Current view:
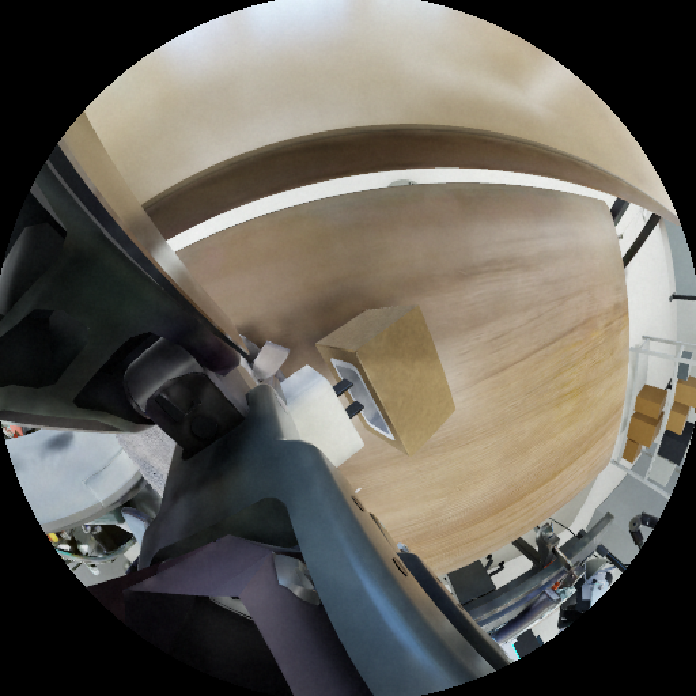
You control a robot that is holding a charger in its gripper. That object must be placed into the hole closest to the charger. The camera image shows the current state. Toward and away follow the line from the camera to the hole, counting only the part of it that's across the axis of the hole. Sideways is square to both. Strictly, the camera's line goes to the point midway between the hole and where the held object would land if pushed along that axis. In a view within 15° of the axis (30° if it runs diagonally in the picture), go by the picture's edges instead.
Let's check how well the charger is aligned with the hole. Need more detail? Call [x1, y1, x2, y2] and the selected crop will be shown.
[270, 290, 450, 470]
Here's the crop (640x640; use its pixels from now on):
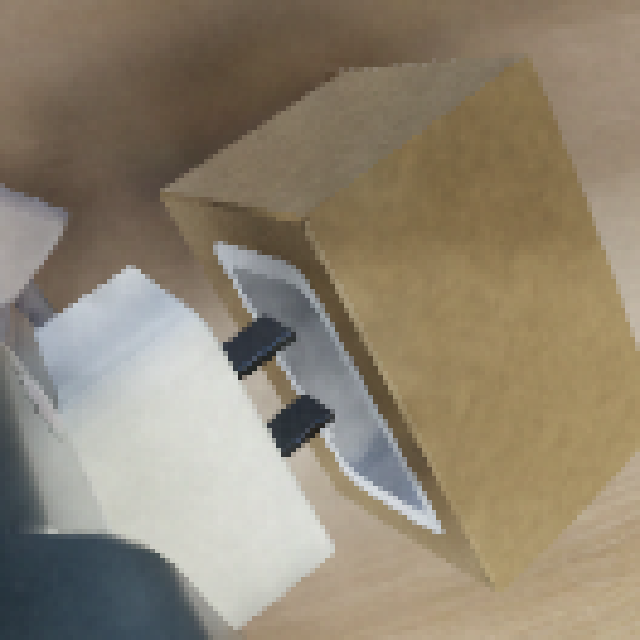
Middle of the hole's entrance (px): (329,392)
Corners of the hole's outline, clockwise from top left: (226,262), (304,287), (431,519), (347,469)
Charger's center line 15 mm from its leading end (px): (195,447)
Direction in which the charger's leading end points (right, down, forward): [0.77, -0.54, 0.34]
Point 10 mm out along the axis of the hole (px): (270,439)
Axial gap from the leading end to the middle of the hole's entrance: 0.5 cm
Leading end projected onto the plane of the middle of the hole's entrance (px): (335,340)
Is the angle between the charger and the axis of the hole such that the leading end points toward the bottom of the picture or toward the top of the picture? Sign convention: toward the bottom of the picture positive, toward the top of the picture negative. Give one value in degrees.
0
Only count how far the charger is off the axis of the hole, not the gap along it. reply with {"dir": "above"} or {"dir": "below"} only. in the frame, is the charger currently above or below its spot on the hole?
{"dir": "above"}
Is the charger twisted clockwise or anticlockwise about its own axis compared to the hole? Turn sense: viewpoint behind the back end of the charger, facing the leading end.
Clockwise
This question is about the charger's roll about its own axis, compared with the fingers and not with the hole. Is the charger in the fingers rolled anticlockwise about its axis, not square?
No
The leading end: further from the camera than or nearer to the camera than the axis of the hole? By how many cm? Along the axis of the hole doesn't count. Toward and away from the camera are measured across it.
Unclear from this view: somewhere between 2.0 cm nearer and 1.0 cm nearer. A closer look or another angle would help.
